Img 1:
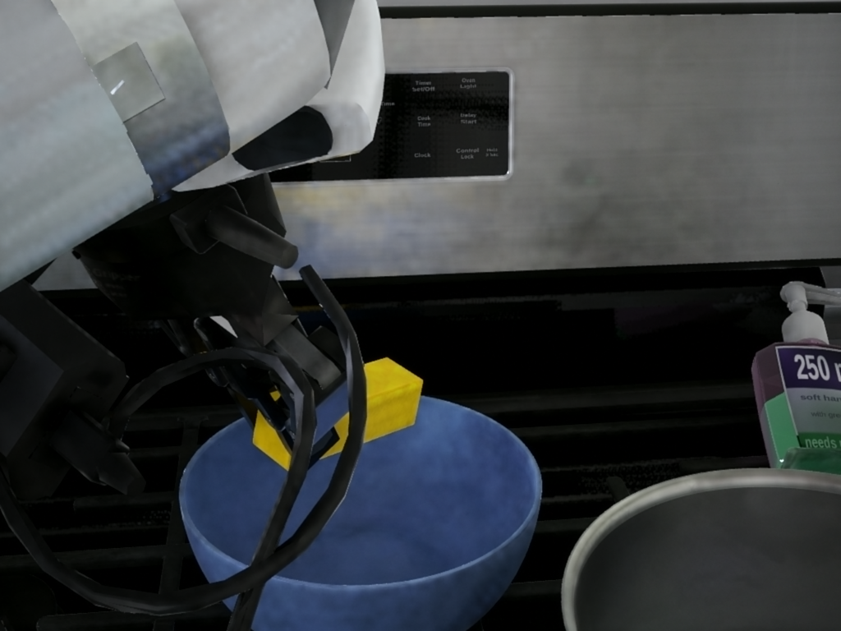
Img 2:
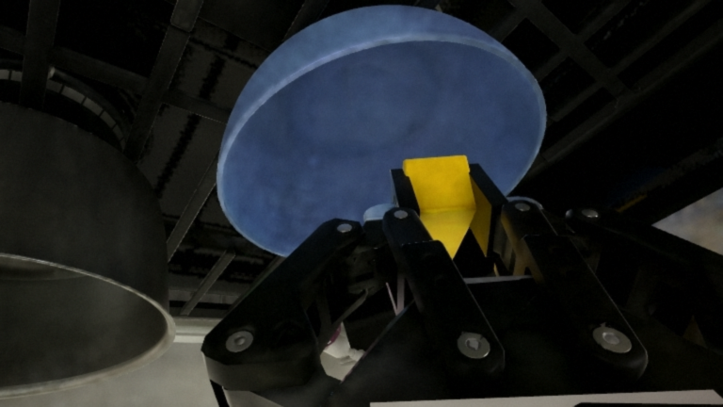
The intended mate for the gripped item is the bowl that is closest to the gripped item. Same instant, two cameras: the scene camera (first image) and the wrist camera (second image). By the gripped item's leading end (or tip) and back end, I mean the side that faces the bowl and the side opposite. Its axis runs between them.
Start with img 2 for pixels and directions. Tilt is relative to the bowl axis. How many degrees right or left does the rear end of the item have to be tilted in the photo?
9° right.
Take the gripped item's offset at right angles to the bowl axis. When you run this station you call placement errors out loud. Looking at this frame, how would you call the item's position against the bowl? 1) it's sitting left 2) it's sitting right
2
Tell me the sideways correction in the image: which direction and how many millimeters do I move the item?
Left, 14.7 mm
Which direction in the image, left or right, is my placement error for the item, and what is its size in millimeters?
Right, 14.7 mm
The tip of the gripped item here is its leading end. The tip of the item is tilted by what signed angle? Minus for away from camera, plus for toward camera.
+5°
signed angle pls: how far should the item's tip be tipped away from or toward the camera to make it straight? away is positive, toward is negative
+5°
